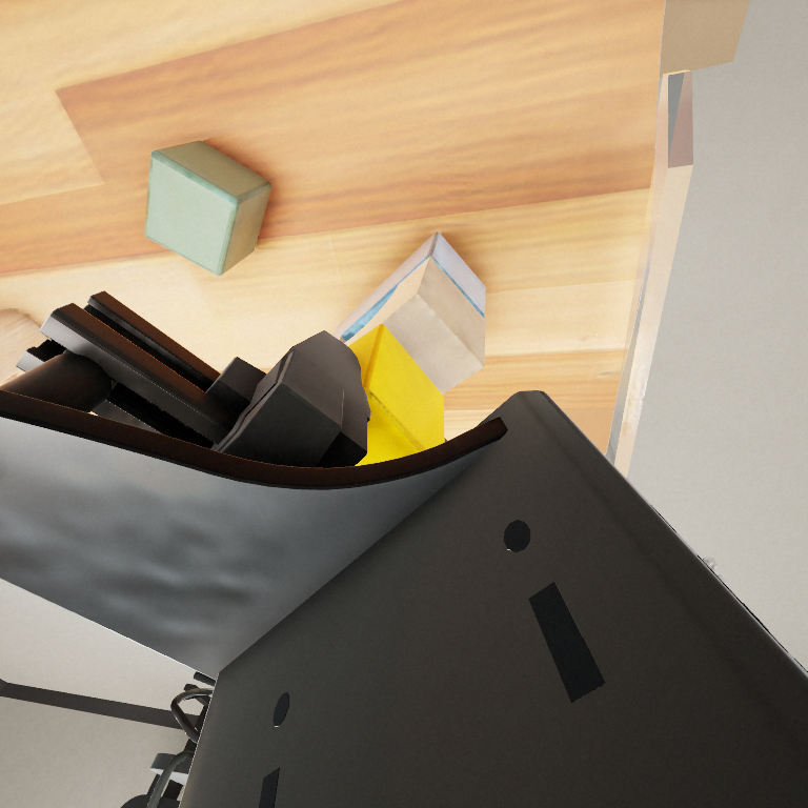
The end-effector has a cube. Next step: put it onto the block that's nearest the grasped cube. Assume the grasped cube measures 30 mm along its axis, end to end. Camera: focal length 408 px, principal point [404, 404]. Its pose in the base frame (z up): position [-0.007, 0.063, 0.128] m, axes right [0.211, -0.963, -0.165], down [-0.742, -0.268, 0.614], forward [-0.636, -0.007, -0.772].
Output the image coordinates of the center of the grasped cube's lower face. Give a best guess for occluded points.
[375, 385]

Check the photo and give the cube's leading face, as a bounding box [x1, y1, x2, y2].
[304, 320, 445, 437]

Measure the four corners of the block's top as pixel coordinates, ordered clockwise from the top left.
[288, 402], [416, 293], [485, 367], [351, 453]

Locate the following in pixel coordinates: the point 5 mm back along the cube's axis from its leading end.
[372, 395]

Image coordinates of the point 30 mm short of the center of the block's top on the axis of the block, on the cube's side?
[354, 453]

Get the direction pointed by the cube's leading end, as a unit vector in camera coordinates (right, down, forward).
[0.07, -0.60, 0.80]

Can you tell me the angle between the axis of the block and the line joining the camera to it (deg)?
38

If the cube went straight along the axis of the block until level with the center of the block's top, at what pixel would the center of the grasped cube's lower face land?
[384, 362]

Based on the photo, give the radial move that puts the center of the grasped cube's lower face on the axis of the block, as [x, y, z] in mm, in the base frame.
[-9.5, 0.0, 0.0]

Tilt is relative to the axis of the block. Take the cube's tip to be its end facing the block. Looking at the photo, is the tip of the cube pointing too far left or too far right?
It's pointing too far left.

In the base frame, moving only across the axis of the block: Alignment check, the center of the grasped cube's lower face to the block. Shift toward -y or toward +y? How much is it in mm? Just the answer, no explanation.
0 mm

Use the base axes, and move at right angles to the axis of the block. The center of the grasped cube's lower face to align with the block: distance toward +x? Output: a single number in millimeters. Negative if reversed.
-9

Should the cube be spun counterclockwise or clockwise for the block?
Counterclockwise

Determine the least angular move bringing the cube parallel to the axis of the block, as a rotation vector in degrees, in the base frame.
[-5, -3, 0]

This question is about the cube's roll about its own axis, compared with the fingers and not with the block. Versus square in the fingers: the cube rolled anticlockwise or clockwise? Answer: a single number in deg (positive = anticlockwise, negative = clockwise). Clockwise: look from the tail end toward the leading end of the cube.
-8

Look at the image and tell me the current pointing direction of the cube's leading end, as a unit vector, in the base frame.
[-0.05, 0.08, -1.00]

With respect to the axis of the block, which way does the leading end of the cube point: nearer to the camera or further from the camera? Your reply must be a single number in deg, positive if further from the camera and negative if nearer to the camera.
3

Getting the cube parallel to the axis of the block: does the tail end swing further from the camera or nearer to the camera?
further

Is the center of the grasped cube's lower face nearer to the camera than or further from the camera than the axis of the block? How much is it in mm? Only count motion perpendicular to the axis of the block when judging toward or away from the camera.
9 mm nearer

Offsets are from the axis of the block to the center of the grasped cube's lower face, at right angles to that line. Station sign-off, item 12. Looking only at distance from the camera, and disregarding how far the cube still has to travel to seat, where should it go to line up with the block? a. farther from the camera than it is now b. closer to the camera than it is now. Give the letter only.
a
